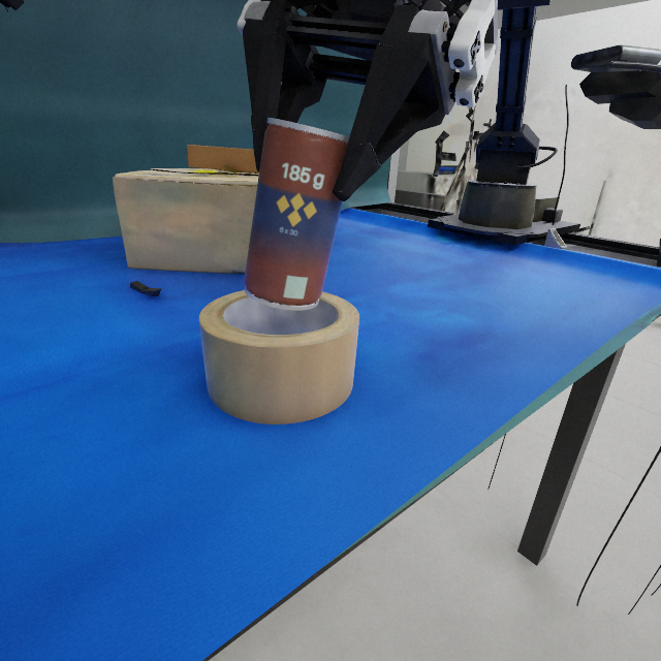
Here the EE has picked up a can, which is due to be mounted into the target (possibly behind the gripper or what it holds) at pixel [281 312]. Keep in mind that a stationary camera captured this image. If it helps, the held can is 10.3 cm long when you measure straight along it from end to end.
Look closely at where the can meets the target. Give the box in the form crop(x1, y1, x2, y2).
crop(130, 130, 430, 430)
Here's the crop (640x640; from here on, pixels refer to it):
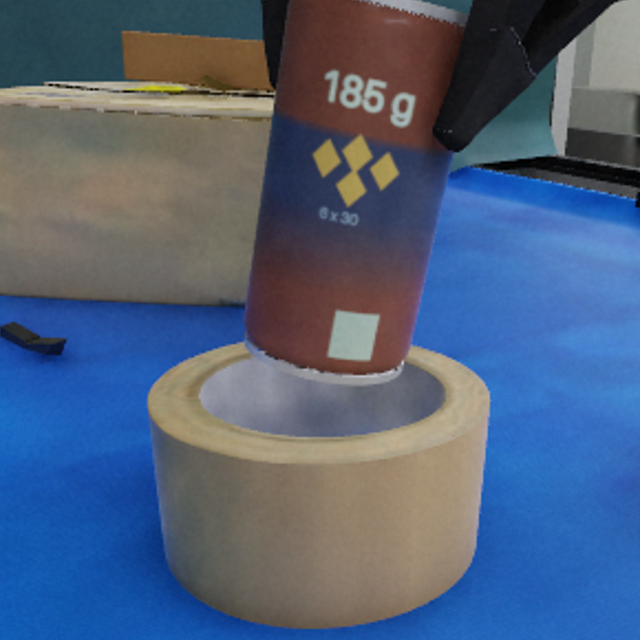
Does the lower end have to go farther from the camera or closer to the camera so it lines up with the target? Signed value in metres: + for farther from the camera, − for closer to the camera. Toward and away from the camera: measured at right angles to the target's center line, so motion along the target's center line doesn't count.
-0.0012
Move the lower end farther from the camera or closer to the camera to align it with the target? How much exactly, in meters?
Closer, 0.0012 m
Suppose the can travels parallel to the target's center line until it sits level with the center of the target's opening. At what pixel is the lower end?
(324, 387)
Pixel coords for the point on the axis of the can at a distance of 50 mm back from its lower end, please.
(353, 193)
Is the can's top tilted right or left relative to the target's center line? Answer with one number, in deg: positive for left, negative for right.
-10
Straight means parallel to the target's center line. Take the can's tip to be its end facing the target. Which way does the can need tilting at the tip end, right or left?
Right
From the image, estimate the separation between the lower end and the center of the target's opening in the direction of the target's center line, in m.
0.0119 m
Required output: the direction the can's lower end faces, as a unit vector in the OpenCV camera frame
[-0.22, 0.89, 0.39]
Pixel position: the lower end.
(324, 352)
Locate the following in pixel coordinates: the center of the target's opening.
(324, 389)
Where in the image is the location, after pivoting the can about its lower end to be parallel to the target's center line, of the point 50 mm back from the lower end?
(323, 190)
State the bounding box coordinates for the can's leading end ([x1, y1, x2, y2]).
[244, 324, 402, 385]
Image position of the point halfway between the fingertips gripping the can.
(361, 103)
